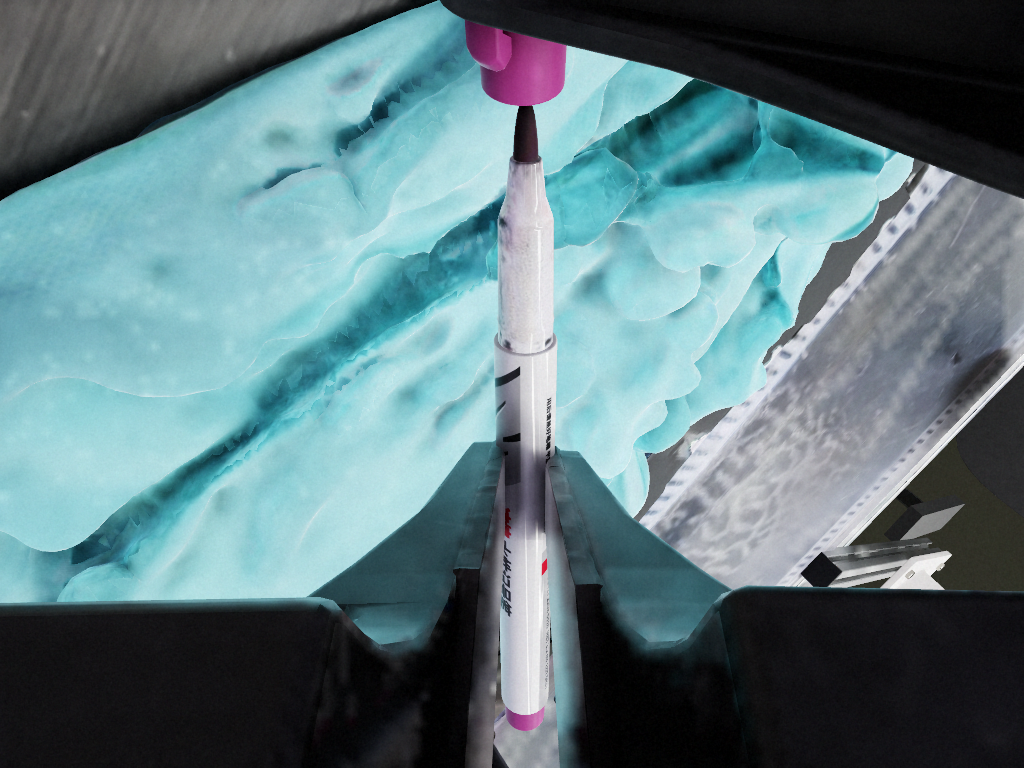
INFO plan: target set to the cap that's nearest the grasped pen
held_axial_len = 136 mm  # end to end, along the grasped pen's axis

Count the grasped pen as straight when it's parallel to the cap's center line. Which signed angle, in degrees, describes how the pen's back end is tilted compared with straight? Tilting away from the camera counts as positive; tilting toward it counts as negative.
-16°
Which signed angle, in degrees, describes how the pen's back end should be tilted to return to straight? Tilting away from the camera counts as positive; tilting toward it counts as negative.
+16°
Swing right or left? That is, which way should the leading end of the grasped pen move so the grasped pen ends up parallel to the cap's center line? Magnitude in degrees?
0 deg
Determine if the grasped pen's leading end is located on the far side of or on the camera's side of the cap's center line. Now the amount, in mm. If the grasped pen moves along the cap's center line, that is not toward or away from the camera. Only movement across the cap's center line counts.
0 mm
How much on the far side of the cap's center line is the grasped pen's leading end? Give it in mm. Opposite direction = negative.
0
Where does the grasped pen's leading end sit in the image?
(525, 102)
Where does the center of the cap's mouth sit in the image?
(522, 83)
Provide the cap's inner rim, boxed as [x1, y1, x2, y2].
[487, 65, 558, 103]
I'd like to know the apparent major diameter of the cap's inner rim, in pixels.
70
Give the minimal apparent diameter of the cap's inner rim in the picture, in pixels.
38
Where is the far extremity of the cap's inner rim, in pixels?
(522, 65)
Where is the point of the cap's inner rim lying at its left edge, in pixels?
(487, 84)
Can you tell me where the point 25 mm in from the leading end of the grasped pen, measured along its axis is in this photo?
(525, 273)
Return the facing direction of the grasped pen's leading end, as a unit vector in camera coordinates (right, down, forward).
[-0.01, -0.82, -0.57]
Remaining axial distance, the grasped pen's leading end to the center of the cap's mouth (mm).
3 mm
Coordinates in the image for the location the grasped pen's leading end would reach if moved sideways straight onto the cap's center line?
(522, 102)
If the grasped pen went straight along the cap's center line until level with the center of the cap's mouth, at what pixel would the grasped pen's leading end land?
(525, 84)
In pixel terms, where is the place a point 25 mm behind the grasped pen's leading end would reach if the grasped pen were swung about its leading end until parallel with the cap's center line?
(526, 247)
